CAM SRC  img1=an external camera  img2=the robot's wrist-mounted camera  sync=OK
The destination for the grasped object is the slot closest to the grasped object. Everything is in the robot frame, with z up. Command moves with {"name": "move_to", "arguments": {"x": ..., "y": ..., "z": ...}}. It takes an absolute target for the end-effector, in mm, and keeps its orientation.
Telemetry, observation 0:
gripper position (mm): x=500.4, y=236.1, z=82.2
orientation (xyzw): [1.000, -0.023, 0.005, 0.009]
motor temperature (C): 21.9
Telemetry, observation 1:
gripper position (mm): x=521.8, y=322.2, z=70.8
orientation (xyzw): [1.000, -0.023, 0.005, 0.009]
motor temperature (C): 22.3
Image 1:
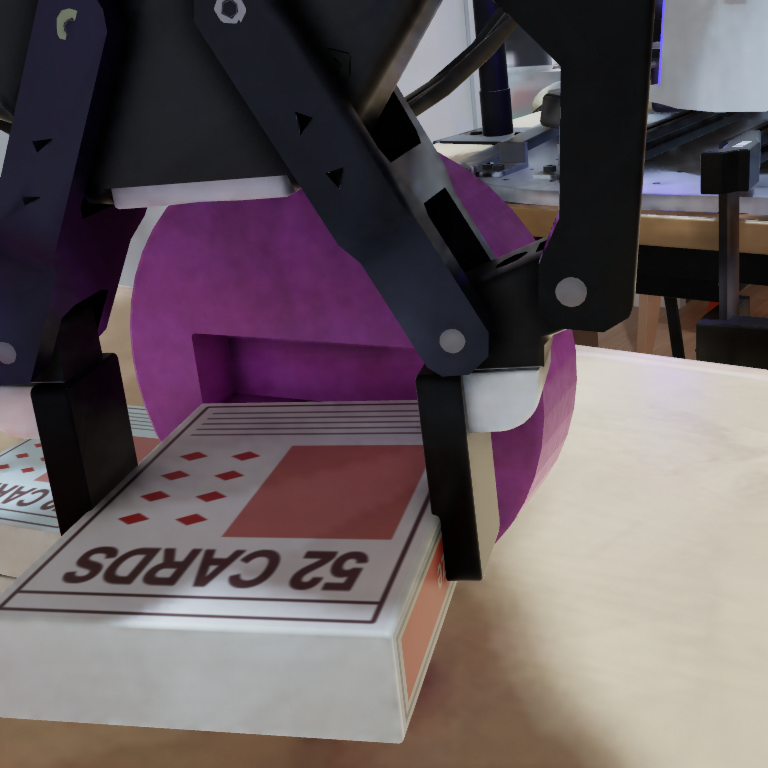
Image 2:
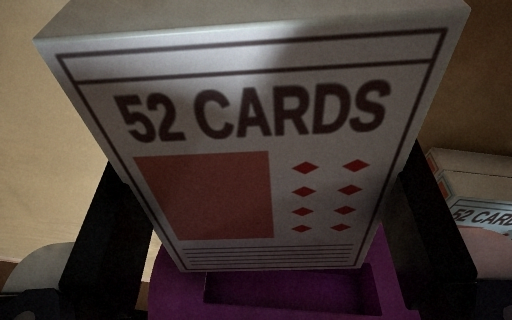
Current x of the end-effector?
521.8

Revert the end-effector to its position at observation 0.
{"name": "move_to", "arguments": {"x": 500.4, "y": 236.1, "z": 82.2}}
